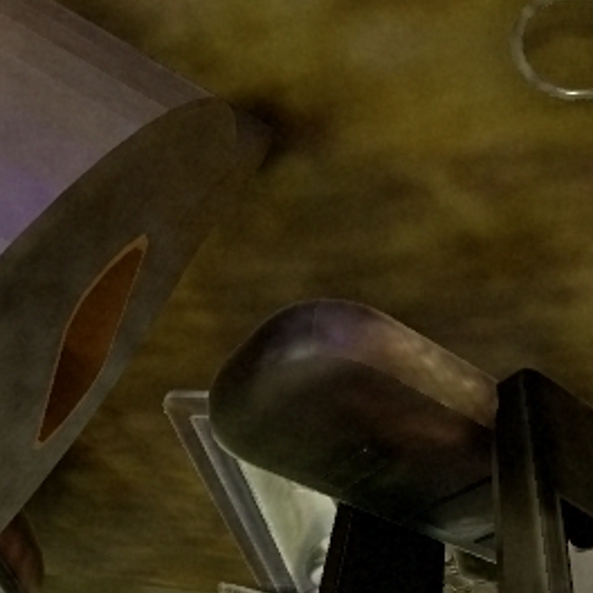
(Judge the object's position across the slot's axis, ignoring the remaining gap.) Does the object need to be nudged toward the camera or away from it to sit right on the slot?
Away from it

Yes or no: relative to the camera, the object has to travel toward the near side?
No

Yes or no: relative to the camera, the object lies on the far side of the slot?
No

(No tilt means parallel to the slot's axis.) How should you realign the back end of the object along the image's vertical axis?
Tilt it down

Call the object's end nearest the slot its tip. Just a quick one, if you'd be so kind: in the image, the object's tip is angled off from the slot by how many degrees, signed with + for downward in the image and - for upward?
+2°

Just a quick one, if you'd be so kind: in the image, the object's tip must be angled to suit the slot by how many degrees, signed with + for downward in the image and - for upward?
-2°

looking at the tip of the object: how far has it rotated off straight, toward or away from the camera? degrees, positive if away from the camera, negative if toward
-14°

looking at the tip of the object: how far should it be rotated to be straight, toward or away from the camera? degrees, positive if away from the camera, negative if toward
+14°

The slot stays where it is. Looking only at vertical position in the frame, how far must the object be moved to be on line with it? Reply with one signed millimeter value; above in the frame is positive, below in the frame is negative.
-8 mm

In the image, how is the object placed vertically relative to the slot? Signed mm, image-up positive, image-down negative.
+8 mm

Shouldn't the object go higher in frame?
No
